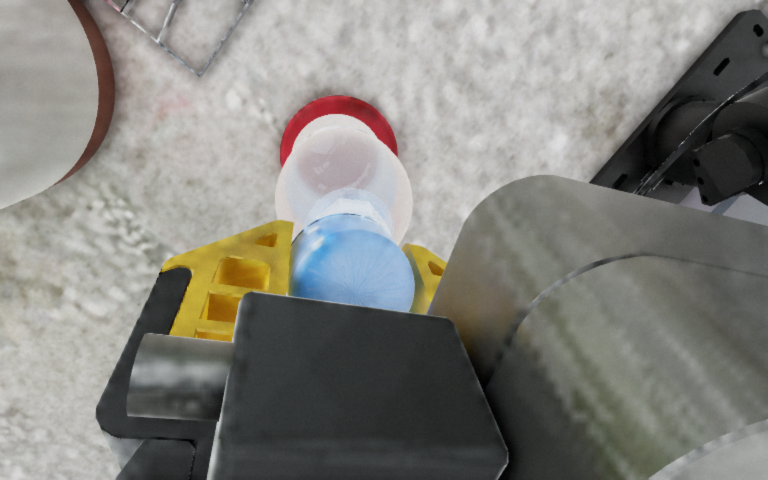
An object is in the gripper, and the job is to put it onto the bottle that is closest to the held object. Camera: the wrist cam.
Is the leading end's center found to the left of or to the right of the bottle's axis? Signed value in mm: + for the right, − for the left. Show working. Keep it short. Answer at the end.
Leading end at x=342, y=269, bottle at x=352, y=248
Gap along the axis ≈ 23.6 mm
Pushed straight on, it lands at x=340, y=243
Its miss has a component of 11.2 px to the left
Scale that way ≈ 3.1 px/mm
Offset = 11.2 / 3.1 = 3.6 mm
=> -3.6
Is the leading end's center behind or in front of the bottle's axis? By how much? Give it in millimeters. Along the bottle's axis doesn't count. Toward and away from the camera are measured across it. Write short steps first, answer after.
Leading end at x=342, y=269, bottle at x=352, y=248
Gap along the axis ≈ 23.6 mm
Pushed straight on, it lands at x=340, y=243
Its miss has a component of 6.2 px toward the viewer
Scale that way ≈ 2.94 px/mm
Offset = 6.2 / 2.94 = 2.1 mm
=> in front, 2.1 mm
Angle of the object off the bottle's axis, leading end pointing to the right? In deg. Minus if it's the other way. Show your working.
Leading end at x=342, y=269
10 mm back along its center line: x=348, y=281
If it were straight, that would be at x=344, y=283
The difference has a component of 4.5 px to the right
At about 3.91 px/mm, that's 4.5 / 3.91 = 1.2 mm
Its back end leans asin(1.2 / 10) = 7° that way, so its leading end points to the left
=> -7
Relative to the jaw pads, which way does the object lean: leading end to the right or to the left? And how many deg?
0 deg
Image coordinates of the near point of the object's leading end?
x=334, y=212
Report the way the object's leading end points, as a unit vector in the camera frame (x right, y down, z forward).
[-0.22, -0.25, 0.94]
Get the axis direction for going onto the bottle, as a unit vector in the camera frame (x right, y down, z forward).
[-0.11, -0.30, 0.95]
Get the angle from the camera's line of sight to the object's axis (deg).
20 deg
